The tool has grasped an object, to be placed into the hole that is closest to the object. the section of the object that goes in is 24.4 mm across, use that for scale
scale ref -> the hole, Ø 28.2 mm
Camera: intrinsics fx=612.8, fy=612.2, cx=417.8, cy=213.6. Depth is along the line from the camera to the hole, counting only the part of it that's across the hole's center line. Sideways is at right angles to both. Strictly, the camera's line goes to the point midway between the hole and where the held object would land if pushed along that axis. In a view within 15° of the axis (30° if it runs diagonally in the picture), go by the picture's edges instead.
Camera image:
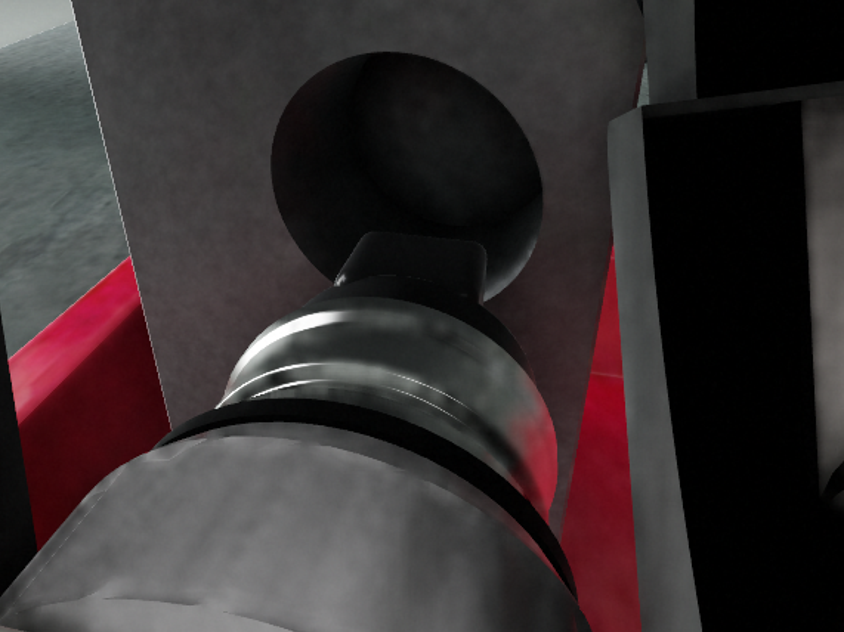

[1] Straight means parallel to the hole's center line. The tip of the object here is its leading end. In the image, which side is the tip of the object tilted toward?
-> Left
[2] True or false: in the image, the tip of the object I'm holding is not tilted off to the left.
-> False
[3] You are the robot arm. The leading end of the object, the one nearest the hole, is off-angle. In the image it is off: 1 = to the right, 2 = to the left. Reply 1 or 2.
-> 2
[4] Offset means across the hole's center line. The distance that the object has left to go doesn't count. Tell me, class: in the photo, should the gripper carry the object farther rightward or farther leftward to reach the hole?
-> It should carry it farther leftward.
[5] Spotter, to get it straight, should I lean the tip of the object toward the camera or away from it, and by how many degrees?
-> Toward the camera, 6°
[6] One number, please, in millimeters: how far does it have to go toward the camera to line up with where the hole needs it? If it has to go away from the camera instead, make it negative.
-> +7.1 mm
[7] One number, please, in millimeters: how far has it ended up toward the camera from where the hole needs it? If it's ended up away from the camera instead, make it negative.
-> -7.1 mm
